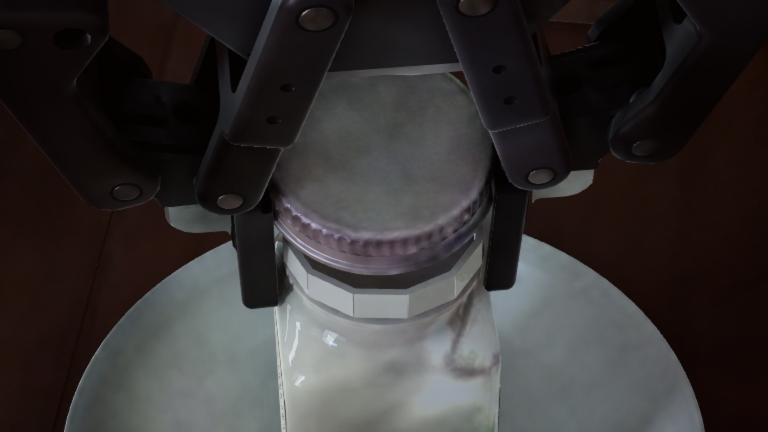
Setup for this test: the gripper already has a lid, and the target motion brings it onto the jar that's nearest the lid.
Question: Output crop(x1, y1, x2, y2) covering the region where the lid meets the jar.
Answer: crop(230, 20, 590, 380)
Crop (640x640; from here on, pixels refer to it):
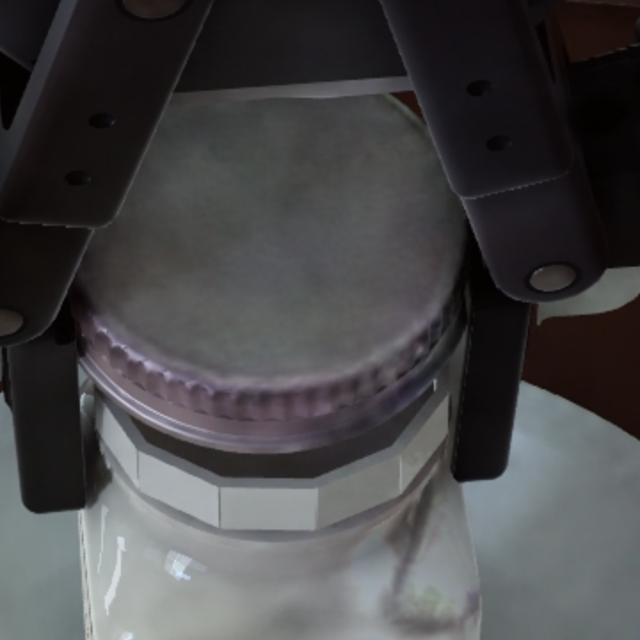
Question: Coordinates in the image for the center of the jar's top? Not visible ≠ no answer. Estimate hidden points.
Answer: (271, 355)
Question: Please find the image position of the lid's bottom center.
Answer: (262, 274)
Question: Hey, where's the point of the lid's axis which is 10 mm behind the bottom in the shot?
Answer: (262, 220)
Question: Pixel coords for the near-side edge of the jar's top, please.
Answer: (273, 491)
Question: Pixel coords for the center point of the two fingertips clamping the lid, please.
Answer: (254, 430)
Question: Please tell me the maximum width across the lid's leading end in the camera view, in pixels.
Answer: 424 px
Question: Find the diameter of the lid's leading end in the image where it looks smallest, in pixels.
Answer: 351 px
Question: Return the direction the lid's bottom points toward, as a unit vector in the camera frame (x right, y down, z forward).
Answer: [0.00, 0.54, 0.84]
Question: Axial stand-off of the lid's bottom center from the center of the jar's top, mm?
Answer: 10.1 mm
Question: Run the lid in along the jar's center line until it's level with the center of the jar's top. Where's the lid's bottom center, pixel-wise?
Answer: (263, 340)
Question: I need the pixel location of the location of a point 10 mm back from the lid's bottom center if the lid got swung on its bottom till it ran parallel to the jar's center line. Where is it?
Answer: (262, 206)
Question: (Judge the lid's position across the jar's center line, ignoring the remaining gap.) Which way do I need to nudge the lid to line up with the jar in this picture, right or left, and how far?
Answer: Right, 0.9 mm
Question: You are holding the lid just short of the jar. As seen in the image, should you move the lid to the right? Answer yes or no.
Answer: Yes
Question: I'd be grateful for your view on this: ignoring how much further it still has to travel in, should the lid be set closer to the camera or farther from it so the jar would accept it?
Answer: closer
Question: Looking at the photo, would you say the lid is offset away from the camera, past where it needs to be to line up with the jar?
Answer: Yes
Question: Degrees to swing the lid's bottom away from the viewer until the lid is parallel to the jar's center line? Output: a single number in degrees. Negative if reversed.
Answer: -10
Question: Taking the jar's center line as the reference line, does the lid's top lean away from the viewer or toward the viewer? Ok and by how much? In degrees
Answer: Toward, 10 degrees
